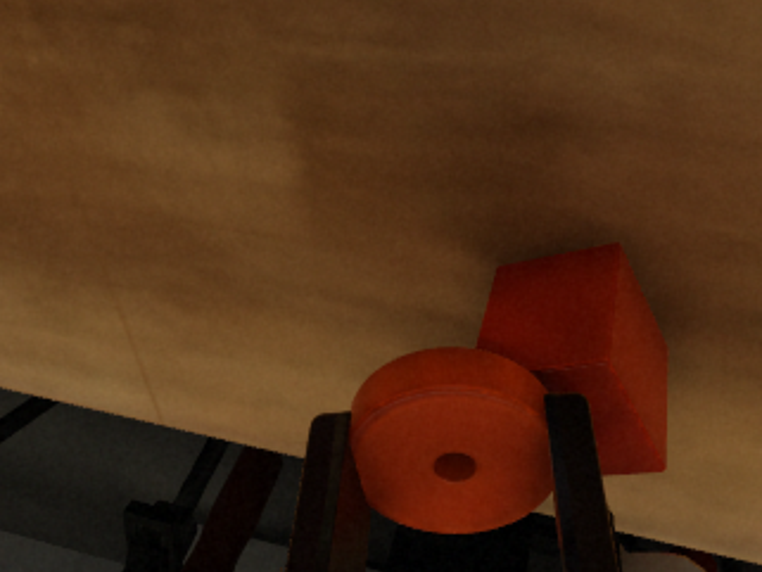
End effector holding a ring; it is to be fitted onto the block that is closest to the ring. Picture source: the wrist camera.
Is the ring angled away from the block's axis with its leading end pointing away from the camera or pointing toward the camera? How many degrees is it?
8° away
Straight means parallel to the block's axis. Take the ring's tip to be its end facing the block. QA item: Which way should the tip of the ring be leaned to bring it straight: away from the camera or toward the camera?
The tip should be leaned 8° toward the camera.
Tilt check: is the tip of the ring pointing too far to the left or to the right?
left
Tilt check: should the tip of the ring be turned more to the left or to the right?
right
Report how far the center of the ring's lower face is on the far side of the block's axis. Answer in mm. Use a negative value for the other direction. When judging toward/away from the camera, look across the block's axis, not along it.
-5
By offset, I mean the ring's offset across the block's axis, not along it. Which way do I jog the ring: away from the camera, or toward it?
away
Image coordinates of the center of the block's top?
(566, 428)
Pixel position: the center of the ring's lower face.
(452, 422)
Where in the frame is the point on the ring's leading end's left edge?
(349, 413)
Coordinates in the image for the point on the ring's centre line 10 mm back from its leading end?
(452, 467)
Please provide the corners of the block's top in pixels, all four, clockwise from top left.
(462, 379), (608, 360), (668, 476), (531, 484)
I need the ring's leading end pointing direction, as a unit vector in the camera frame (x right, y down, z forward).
[0.03, -0.52, 0.85]
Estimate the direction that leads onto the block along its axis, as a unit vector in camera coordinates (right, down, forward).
[0.26, -0.61, 0.75]
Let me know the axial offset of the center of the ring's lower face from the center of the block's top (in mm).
9
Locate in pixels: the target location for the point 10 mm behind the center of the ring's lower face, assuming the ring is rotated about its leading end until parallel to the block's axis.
(439, 470)
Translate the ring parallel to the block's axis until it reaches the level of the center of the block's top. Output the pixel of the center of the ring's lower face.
(463, 384)
